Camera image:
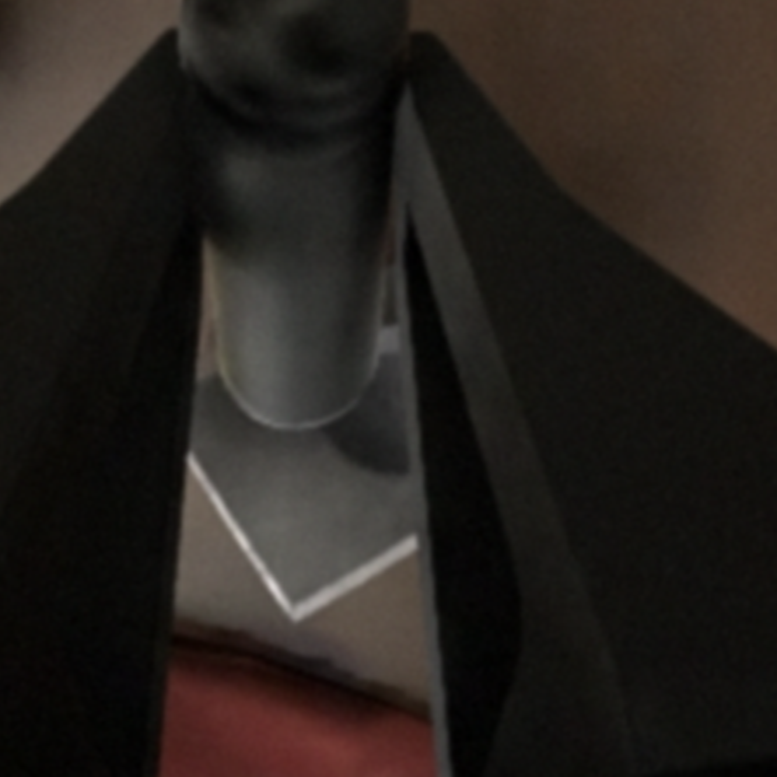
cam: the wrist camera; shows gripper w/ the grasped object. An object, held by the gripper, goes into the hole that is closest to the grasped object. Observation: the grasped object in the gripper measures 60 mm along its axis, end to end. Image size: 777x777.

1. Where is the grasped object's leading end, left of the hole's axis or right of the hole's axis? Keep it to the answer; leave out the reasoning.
left

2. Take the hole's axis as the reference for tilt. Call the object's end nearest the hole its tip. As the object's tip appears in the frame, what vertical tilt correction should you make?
Tip tilted up

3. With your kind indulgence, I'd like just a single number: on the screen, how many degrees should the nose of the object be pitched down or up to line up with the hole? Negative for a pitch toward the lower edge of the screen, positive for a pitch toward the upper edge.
+15°

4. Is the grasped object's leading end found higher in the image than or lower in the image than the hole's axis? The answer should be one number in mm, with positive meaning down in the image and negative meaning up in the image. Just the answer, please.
-1.8

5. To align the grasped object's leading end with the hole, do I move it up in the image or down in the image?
down

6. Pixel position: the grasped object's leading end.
(297, 375)

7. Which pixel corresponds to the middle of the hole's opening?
(399, 398)

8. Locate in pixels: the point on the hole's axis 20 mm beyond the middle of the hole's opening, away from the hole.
(409, 352)

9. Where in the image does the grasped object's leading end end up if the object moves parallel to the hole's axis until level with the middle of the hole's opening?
(297, 382)
